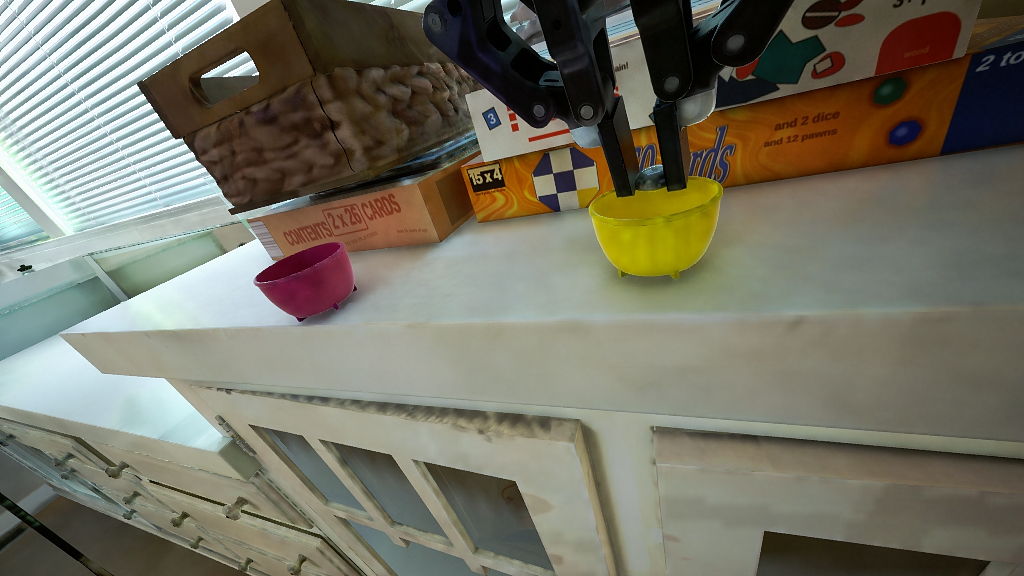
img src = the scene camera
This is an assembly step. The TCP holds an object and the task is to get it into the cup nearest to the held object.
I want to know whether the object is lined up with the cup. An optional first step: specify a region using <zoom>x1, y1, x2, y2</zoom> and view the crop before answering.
<zoom>540, 80, 810, 350</zoom>
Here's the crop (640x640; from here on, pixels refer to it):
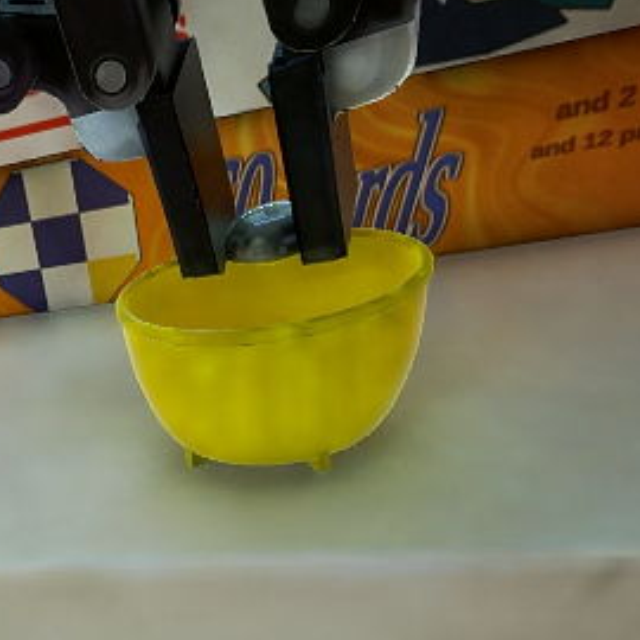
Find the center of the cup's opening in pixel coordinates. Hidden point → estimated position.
(262, 275)
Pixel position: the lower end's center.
(274, 250)
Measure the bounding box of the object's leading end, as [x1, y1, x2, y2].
[227, 229, 323, 271]
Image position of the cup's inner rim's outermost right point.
(418, 252)
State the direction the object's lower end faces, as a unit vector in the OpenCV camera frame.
[0.36, 0.77, 0.52]
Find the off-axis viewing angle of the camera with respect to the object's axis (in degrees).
67.0
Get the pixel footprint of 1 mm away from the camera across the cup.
1.7
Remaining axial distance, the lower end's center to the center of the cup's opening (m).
0.005 m
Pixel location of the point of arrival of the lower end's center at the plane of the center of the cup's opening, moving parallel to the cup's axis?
(275, 274)
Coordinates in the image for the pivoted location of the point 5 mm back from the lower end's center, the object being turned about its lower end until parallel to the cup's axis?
(272, 224)
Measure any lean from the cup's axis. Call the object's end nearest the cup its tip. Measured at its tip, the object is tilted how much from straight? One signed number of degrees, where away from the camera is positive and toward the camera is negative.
+5.6°
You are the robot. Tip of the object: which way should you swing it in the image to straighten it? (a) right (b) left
b
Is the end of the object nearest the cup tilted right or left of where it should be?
right
